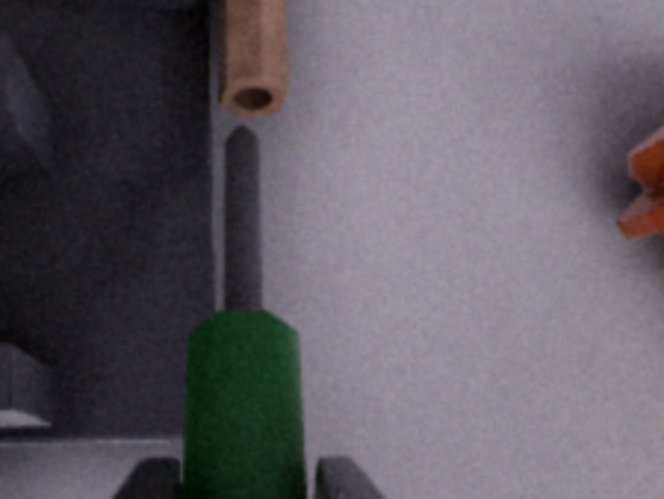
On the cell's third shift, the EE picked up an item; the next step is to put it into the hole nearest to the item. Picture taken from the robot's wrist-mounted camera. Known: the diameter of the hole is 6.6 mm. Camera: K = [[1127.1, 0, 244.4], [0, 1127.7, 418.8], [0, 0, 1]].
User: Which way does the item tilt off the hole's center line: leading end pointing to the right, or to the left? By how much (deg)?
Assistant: 0°
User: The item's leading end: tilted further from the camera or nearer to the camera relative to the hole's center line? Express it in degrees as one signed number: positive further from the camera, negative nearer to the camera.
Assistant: +21
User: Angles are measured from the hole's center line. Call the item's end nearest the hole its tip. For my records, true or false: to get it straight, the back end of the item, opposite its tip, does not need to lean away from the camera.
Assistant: False
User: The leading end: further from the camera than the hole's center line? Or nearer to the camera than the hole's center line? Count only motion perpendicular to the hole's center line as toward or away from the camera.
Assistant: Further
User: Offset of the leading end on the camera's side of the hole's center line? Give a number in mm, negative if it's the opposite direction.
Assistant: -1.9
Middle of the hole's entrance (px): (252, 98)
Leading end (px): (242, 130)
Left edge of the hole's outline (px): (233, 99)
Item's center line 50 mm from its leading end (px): (243, 346)
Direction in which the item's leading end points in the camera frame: [-0.01, -0.79, 0.62]
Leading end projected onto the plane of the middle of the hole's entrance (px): (242, 105)
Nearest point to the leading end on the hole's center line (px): (253, 124)
